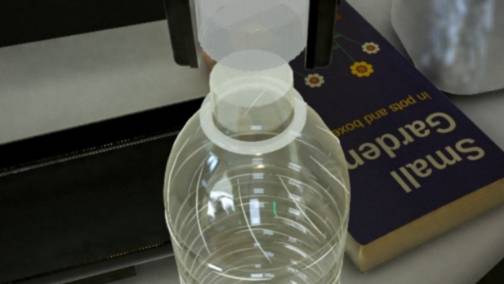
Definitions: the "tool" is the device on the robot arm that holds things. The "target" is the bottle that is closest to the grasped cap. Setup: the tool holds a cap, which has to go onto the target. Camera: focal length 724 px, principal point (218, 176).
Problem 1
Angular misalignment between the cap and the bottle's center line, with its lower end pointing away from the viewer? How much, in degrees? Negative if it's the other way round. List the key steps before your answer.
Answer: If it were straight, the cap would be seen about 51° from end-on
It's seen about 47° from end-on
Its upper end leans 51 - 47 = 4° toward the viewer, so its lower end points away from the viewer
=> 4
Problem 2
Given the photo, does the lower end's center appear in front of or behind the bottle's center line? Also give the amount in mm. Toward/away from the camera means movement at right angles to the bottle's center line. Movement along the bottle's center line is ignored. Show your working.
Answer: Lower end at (253, 30), bottle at (251, 77)
Gap along the axis ≈ 20.8 mm
Pushed straight on, it lands at (255, 88)
Its miss has a component of 12.1 px toward the viewer
Scale that way ≈ 2.45 px/mm
Offset = 12.1 / 2.45 = 4.9 mm
=> 4.9 mm in front
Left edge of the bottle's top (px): (208, 79)
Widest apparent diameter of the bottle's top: 84 px
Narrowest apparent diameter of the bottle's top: 58 px
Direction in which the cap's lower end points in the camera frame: [0.05, 0.58, 0.81]
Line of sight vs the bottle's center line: 47°
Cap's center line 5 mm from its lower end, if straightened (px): (253, 15)
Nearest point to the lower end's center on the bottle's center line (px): (248, 18)
